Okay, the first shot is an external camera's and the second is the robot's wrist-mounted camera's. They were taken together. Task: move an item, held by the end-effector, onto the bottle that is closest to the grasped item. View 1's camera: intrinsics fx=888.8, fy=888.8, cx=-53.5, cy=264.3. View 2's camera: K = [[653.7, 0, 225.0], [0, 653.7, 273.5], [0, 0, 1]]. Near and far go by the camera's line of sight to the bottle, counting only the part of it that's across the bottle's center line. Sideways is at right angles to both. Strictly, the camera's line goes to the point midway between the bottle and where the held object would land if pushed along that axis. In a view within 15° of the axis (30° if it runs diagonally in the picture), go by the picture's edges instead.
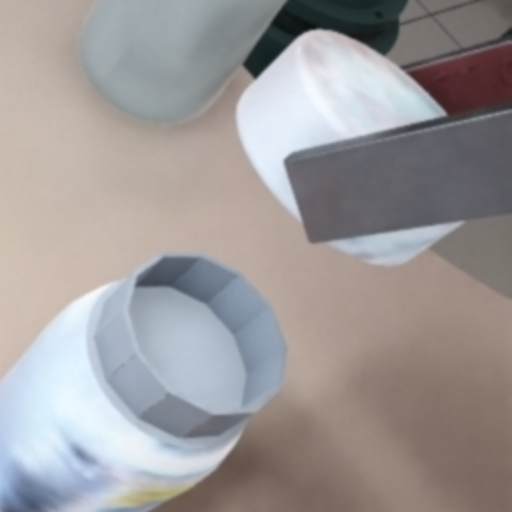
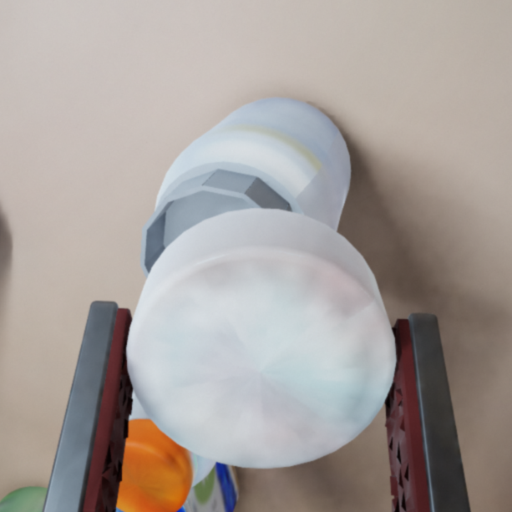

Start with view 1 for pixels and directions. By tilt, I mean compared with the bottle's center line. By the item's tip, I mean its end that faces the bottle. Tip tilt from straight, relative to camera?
12° toward the camera.

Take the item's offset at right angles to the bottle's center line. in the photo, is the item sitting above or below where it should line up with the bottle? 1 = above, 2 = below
1

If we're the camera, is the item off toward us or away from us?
away from us
